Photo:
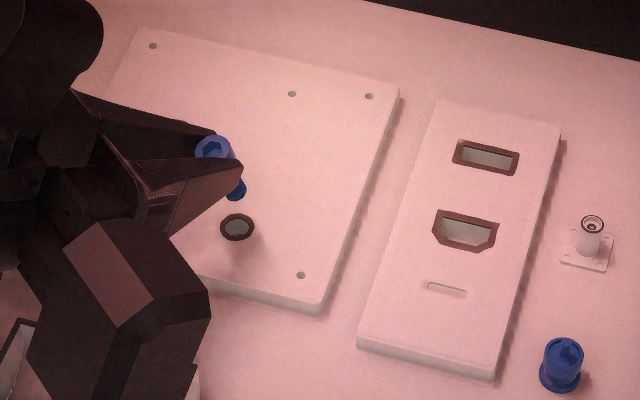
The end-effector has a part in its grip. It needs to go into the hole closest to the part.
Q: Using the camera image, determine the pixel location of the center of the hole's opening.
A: [236, 226]
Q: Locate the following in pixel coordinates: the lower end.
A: [236, 191]
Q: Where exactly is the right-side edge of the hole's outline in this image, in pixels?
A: [249, 226]
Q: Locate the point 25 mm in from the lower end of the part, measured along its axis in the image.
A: [214, 155]
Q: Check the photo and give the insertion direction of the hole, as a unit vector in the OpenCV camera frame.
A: [-0.01, 0.62, 0.79]
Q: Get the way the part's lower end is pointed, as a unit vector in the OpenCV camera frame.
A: [0.25, 0.50, 0.83]
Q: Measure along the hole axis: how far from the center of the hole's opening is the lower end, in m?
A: 0.020 m
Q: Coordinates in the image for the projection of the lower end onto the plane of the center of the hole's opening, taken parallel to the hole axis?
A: [237, 225]
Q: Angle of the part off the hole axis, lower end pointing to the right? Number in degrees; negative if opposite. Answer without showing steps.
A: +16
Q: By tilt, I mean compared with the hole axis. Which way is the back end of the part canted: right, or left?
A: It's canted left.
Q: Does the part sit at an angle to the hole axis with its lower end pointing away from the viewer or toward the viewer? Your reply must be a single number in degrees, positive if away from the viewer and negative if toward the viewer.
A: +6
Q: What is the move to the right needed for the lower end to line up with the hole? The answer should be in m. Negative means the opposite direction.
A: 0.000
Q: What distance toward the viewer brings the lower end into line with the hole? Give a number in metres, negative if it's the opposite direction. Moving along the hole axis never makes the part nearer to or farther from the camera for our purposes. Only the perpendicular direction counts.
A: +0.001
